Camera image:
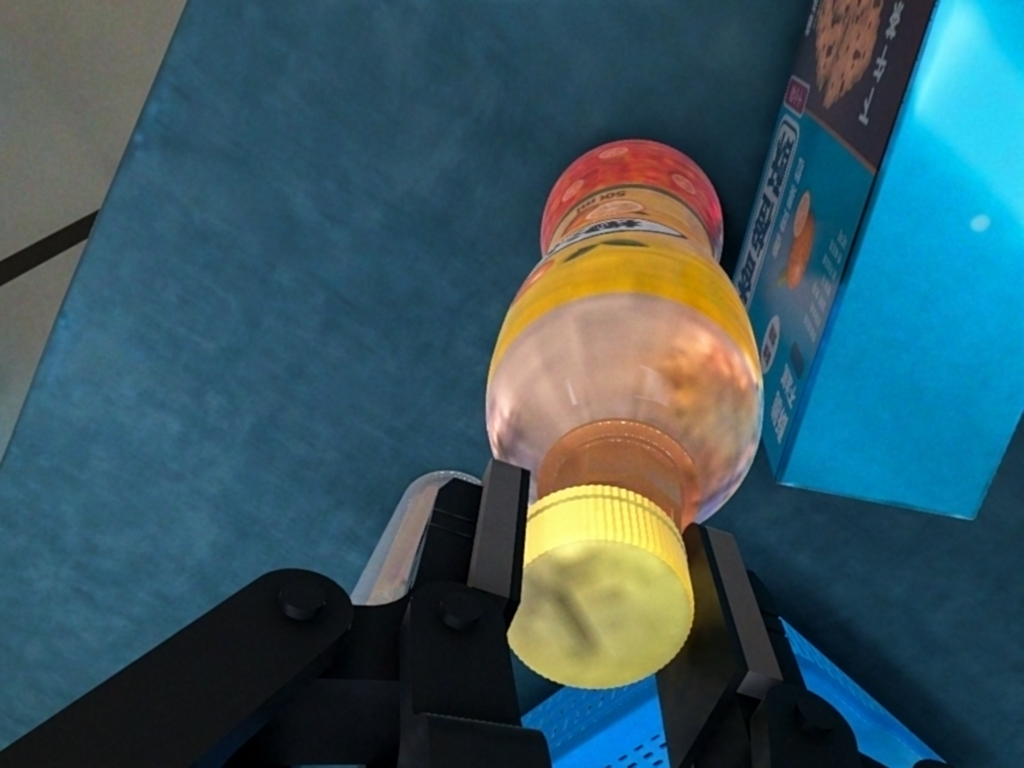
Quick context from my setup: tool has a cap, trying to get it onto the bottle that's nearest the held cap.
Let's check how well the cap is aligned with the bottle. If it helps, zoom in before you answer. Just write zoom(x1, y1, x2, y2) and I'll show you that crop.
zoom(440, 420, 770, 750)
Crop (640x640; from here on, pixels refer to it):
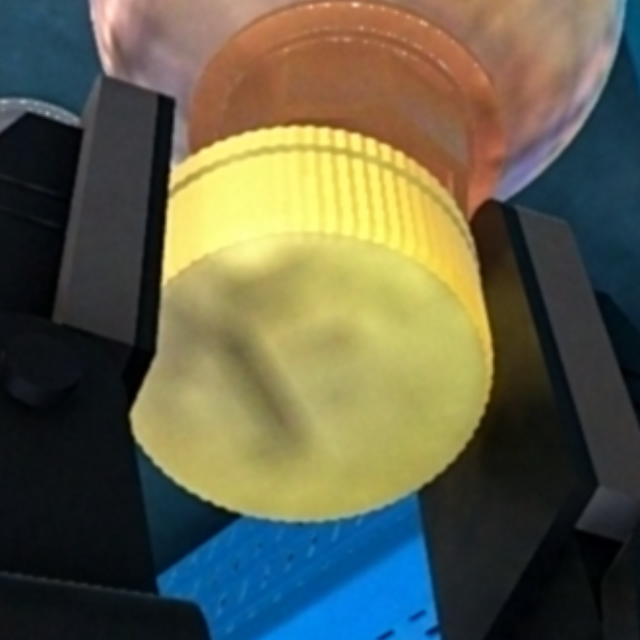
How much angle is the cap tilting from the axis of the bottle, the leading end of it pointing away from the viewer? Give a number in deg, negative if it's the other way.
1
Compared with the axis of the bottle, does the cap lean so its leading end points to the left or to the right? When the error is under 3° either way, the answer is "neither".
Left
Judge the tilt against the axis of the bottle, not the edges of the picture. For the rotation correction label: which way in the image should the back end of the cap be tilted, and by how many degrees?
Left, 5°
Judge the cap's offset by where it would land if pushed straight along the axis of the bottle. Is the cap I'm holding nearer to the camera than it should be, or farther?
It's nearer than it should be.
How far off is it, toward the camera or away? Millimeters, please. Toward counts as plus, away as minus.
+3.6 mm
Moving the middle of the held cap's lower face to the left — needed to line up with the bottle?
No
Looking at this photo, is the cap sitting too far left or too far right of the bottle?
It's sitting too far left.
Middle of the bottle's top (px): (341, 212)
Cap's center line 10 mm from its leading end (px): (302, 353)
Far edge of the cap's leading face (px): (292, 419)
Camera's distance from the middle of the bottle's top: 16.2 cm
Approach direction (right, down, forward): [0.12, -0.43, 0.89]
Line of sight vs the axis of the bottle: 35°
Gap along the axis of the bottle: 15.1 mm
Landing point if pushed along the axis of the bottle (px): (302, 178)
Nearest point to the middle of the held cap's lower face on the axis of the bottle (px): (339, 314)
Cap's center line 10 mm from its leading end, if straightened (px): (292, 355)
